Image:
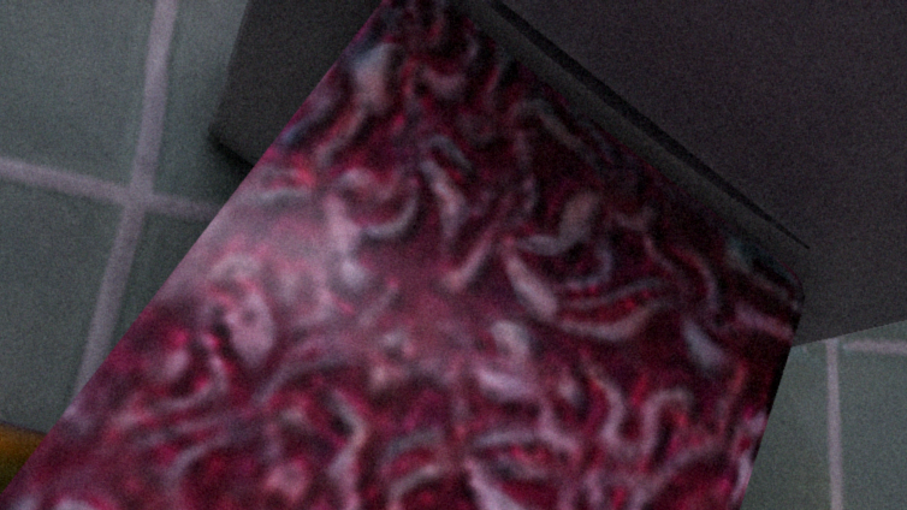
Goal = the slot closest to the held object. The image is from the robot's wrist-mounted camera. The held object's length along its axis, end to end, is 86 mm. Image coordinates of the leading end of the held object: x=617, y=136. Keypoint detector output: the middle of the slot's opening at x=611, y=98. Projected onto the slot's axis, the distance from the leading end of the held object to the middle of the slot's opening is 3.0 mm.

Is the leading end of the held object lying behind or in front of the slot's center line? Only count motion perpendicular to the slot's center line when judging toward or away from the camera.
Behind
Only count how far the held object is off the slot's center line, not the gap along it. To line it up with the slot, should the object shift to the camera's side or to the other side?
the camera's side
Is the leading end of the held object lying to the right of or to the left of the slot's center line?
Right
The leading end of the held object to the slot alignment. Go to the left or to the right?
Left
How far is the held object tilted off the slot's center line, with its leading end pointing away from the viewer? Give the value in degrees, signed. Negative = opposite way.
1.1
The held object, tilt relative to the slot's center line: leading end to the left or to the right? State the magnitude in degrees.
Left, 0.6°
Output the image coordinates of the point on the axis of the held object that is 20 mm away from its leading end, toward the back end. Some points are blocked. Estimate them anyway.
x=544, y=280
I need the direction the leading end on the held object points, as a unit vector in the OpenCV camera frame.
[0.45, -0.77, 0.46]
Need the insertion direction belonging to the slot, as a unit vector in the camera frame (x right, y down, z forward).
[0.46, -0.77, 0.44]
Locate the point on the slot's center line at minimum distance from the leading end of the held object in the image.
x=601, y=117
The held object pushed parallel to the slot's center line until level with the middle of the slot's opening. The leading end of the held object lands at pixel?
x=627, y=117
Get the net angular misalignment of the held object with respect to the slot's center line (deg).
1.2°
